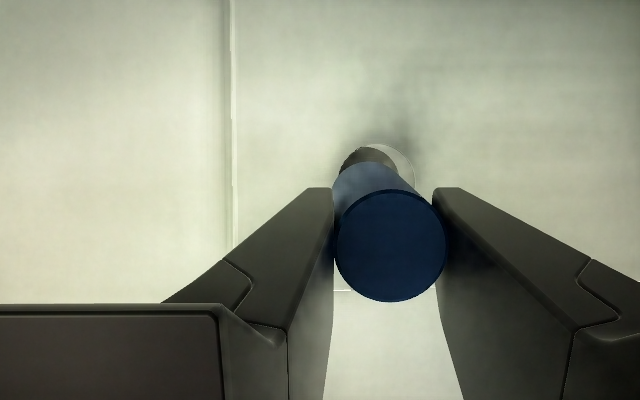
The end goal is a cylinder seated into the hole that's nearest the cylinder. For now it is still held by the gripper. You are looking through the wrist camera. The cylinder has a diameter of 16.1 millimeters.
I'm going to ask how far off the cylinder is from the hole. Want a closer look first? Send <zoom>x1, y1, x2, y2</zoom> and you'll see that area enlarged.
<zoom>280, 70, 500, 290</zoom>
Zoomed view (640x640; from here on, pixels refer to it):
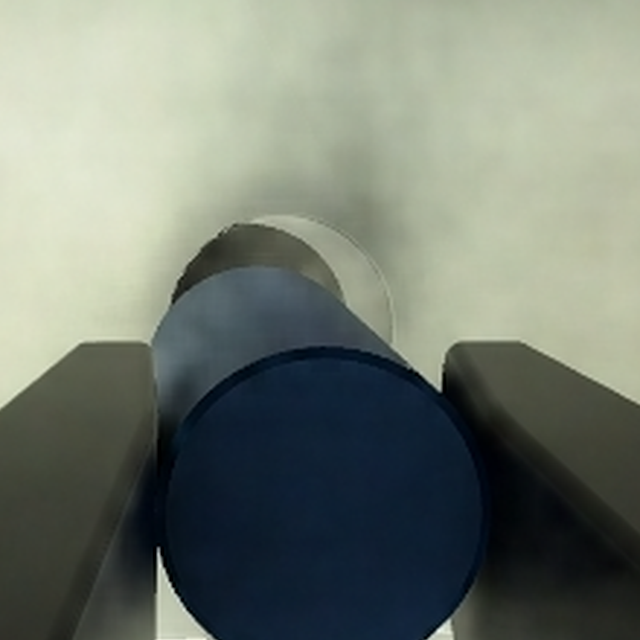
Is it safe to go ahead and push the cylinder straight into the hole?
Not yet. Swing the cylinder's tail end 7 degrees right and 6 degrees up in the image, pivoting on its leading end. Move the cylinder 0.30 cm right and 0.35 cm up in the image. Then guide it straight in.
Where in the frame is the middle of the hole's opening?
[281, 328]
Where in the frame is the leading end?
[257, 378]
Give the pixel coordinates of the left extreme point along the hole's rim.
[168, 328]
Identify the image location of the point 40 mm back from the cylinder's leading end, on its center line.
[306, 481]
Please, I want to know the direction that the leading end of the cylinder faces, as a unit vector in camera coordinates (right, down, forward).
[0.00, -0.13, 0.99]
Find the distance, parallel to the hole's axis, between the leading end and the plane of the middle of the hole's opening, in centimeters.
Can't tell exactly when looking along the axis: about 0.00 to 0.90 cm. A look from the side would help.
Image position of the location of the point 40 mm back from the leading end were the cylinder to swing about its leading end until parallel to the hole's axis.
[402, 402]
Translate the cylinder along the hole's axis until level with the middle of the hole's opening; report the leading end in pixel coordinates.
[241, 375]
